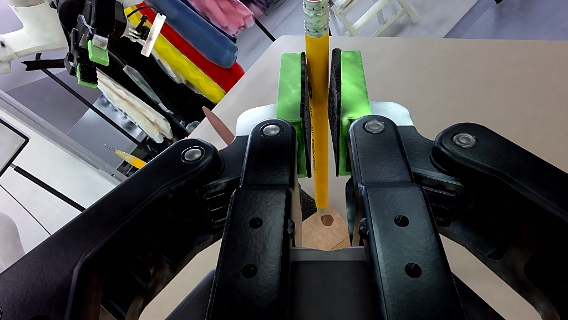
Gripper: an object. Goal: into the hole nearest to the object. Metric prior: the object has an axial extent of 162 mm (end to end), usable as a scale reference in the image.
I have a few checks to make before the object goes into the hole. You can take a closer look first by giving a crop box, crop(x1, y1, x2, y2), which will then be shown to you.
crop(280, 160, 380, 260)
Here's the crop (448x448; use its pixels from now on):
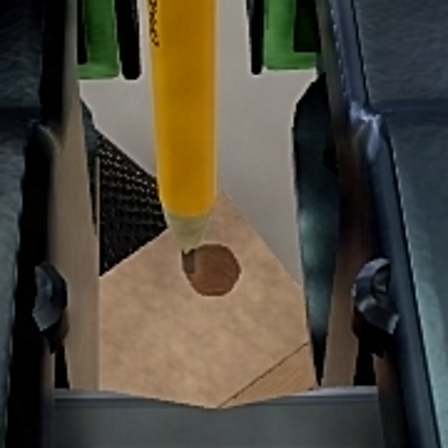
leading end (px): [189, 271]
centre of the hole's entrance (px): [212, 270]
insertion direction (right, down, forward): [0.12, 0.41, 0.90]
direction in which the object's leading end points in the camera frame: [0.10, 0.54, 0.83]
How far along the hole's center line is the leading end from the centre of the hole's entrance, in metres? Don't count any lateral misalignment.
Can't tell exactly when looking along the axis: about 0.000 to 0.021 m. A side view would settle it.
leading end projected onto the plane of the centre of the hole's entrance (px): [190, 281]
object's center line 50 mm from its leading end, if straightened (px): [179, 163]
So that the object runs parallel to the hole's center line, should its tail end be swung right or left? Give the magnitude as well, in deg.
left, 1°
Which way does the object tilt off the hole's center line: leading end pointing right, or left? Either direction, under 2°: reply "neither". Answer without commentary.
neither
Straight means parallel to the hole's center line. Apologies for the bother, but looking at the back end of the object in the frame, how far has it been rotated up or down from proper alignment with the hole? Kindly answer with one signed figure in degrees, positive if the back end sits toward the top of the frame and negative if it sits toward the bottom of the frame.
+9°
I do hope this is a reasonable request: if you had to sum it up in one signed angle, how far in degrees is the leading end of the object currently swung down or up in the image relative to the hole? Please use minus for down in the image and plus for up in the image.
-9°
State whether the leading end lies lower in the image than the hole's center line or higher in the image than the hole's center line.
lower
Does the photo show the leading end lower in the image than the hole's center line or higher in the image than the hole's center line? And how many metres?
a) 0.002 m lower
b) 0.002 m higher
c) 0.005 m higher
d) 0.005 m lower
a
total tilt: 9°
